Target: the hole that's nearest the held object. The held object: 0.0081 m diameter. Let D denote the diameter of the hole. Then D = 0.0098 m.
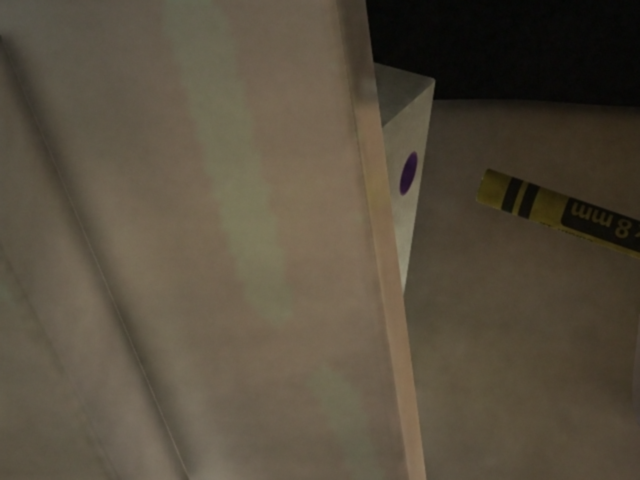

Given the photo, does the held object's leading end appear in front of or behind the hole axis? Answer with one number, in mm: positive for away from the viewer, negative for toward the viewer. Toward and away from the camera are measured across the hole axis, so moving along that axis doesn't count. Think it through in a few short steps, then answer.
Leading end at (481, 184), hole at (408, 173)
Gap along the axis ≈ 16.9 mm
Pushed straight in, it lands at (413, 164)
Its miss has a component of 2.2 px away from the viewer
Scale that way ≈ 1.23 px/mm
Offset = 2.2 / 1.23 = 1.8 mm
Answer: 1.8
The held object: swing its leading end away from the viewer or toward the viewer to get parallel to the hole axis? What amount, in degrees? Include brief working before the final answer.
If it were straight, the held object would be seen about 76° from end-on
It's seen about 84° from end-on
Its tail end leans 84 - 76 = 8° away from the viewer, so its leading end points toward the viewer
Answer: 8° away
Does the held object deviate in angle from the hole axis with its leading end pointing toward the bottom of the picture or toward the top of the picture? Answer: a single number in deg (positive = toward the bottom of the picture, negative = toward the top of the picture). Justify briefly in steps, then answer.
Leading end at (481, 184)
30 mm back along its center line: (607, 228)
If it were straight, that would be at (608, 221)
The difference has a component of 7.3 px toward the bottom of the picture
At about 4.48 px/mm, that's 7.3 / 4.48 = 1.6 mm
Its tail end leans asin(1.6 / 30) = 3° that way, so its leading end points toward the top of the picture
Answer: -3
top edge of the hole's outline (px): (414, 153)
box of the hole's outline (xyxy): [400, 153, 416, 193]
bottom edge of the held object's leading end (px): (475, 201)
